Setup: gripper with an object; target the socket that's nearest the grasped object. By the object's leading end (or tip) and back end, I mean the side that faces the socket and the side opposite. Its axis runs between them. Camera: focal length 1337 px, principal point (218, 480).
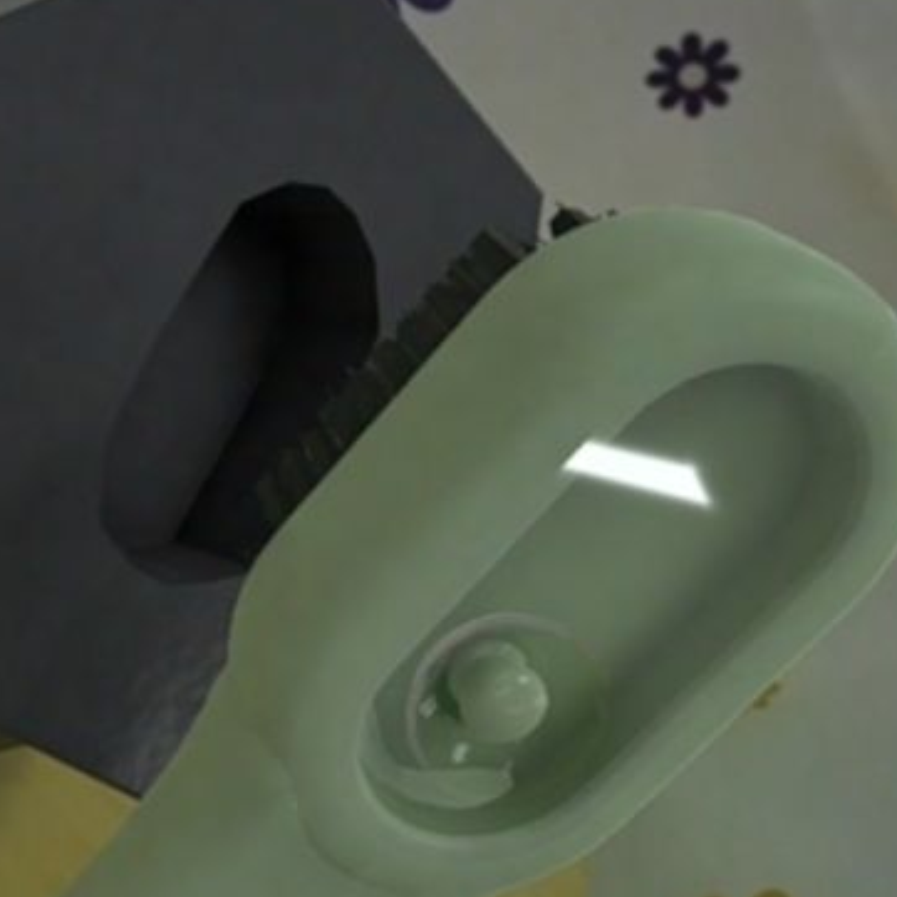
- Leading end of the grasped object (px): (454, 425)
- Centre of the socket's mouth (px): (250, 386)
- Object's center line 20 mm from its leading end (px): (517, 509)
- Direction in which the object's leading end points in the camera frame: [-0.15, -0.44, 0.89]
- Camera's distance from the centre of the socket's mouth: 17.9 cm
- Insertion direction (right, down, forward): [-0.60, -0.17, 0.78]
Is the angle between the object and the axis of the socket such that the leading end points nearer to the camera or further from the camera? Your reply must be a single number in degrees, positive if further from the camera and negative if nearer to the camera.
24
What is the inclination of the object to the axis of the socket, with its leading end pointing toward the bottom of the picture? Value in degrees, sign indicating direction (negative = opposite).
-20
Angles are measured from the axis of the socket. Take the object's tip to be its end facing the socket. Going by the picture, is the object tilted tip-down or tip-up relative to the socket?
tip-up
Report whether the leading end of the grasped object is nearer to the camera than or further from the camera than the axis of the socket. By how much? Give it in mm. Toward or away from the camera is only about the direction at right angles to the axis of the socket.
3.0 mm nearer
